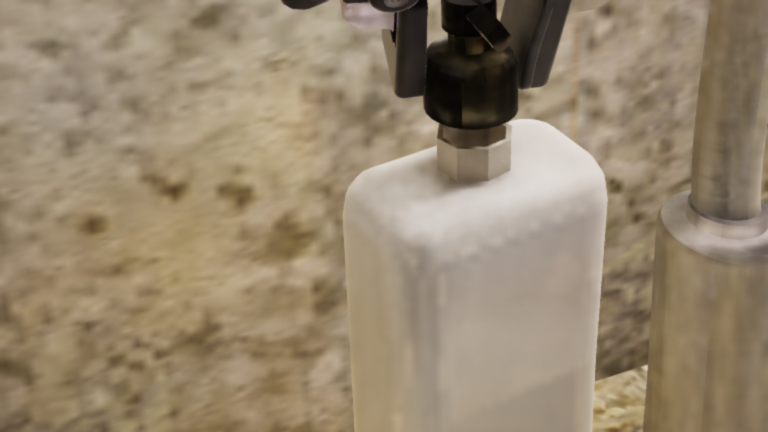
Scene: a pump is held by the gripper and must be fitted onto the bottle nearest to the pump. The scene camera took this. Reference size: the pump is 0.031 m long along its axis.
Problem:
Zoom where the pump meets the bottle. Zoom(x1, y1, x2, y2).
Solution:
zoom(400, 0, 600, 200)
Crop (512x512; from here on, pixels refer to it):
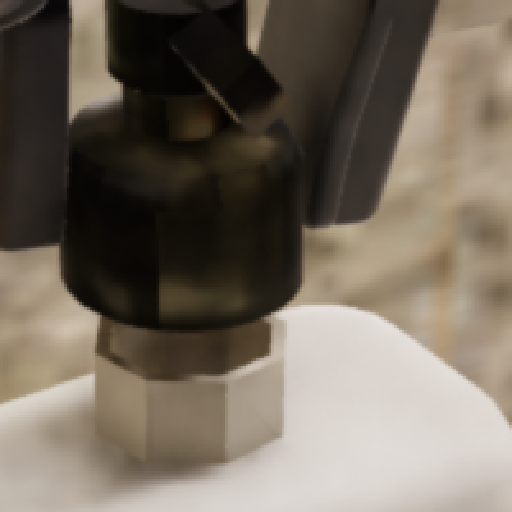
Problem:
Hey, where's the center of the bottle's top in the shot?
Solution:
(191, 337)
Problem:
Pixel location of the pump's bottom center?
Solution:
(181, 276)
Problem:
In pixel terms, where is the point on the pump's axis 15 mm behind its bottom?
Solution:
(179, 134)
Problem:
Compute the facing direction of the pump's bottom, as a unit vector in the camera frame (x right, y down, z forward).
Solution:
[0.04, 0.87, 0.48]
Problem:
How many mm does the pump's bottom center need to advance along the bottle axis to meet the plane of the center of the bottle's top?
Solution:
5.8 mm
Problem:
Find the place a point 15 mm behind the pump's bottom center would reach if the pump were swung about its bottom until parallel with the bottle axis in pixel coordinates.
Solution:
(182, 135)
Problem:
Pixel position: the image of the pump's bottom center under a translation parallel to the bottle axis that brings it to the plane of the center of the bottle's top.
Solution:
(181, 330)
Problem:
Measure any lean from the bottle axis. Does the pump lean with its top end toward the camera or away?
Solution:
away
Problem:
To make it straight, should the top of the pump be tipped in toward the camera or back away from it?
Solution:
It should be tipped 2 degrees in toward the camera.
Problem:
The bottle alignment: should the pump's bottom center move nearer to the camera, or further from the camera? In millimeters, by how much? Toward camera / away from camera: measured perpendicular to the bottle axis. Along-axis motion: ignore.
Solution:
Nearer, 1.6 mm
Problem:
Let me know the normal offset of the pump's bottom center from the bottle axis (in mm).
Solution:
1.9 mm
